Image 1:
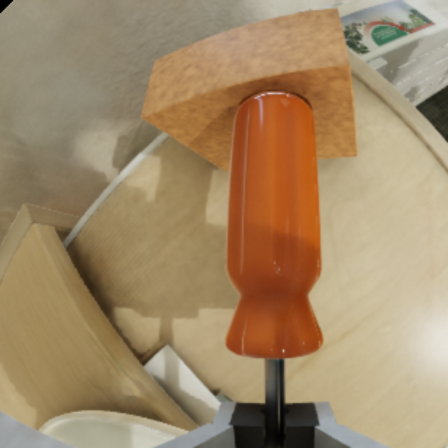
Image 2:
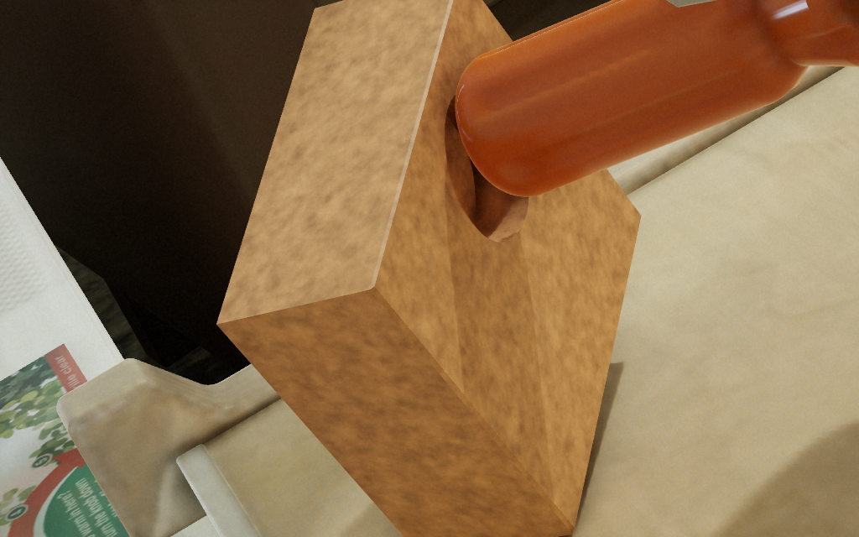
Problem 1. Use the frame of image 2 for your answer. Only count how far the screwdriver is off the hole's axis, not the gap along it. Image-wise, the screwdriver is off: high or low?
High
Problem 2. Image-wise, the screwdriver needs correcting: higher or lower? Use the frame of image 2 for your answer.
Lower
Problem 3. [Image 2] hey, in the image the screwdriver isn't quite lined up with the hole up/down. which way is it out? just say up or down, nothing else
up
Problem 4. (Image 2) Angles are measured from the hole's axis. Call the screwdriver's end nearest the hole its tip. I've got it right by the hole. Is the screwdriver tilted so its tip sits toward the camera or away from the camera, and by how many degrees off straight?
Tip away from the camera, 4°
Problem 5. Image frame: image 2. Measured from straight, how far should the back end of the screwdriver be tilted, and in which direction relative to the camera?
4°, away from the camera
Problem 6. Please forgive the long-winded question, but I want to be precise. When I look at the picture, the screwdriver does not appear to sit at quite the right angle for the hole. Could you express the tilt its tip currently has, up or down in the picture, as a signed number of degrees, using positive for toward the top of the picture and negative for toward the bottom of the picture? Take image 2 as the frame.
-7°
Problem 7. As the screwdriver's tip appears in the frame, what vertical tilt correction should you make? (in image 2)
Tip tilted up
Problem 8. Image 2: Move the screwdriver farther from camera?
Yes
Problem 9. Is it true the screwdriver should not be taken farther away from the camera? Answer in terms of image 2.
No
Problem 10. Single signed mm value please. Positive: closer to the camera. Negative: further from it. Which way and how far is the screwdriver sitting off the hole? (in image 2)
2
